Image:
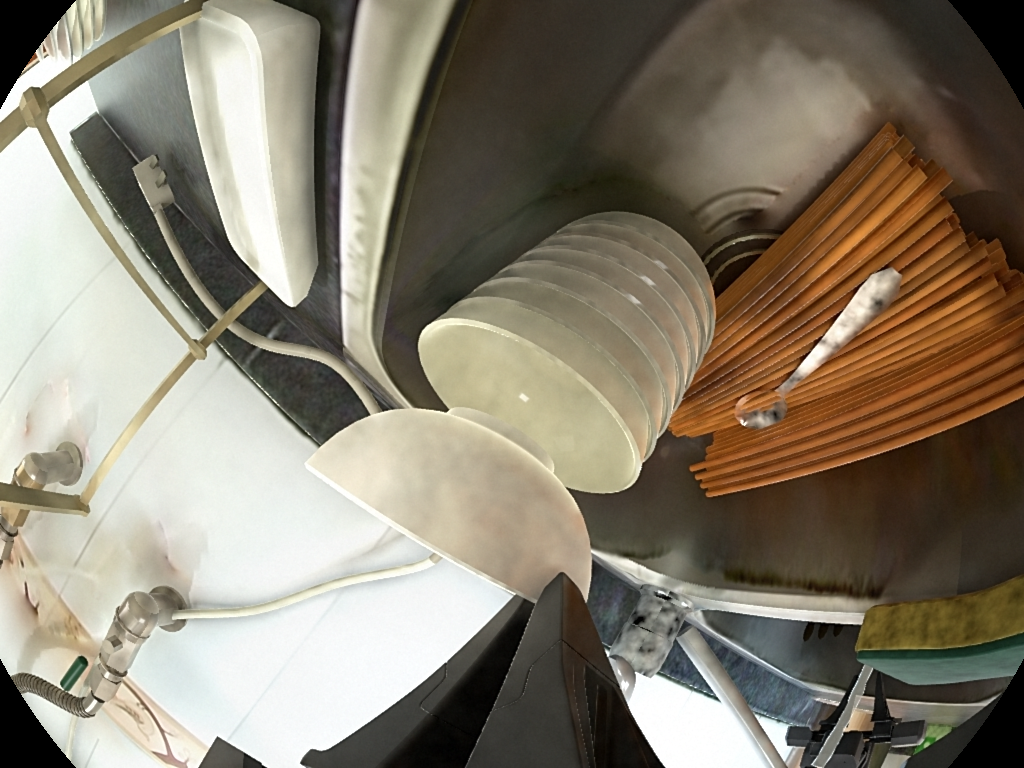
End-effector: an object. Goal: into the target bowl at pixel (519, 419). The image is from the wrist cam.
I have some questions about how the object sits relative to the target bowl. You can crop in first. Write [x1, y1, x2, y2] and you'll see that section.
[260, 200, 750, 690]
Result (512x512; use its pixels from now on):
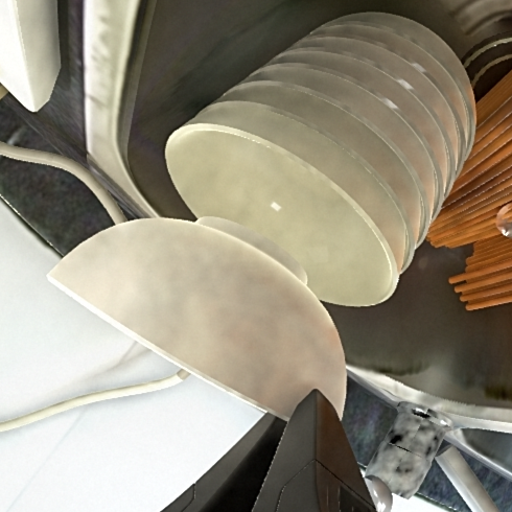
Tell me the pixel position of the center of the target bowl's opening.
[270, 229]
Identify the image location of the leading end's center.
[250, 254]
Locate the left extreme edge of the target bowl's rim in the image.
[168, 157]
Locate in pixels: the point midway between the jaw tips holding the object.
[307, 399]
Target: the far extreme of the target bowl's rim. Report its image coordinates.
[248, 261]
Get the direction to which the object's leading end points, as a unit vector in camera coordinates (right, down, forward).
[0.46, -0.77, 0.45]
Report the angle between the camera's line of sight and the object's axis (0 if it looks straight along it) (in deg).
72°
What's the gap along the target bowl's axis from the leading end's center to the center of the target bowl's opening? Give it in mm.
17.8 mm
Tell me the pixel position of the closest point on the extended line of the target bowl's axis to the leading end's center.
[248, 262]
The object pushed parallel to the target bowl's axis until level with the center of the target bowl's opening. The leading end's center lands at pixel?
[274, 220]
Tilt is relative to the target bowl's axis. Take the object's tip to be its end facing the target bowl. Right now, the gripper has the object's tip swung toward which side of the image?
Left
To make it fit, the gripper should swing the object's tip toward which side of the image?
Right
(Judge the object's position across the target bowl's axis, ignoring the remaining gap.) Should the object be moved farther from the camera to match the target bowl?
Yes
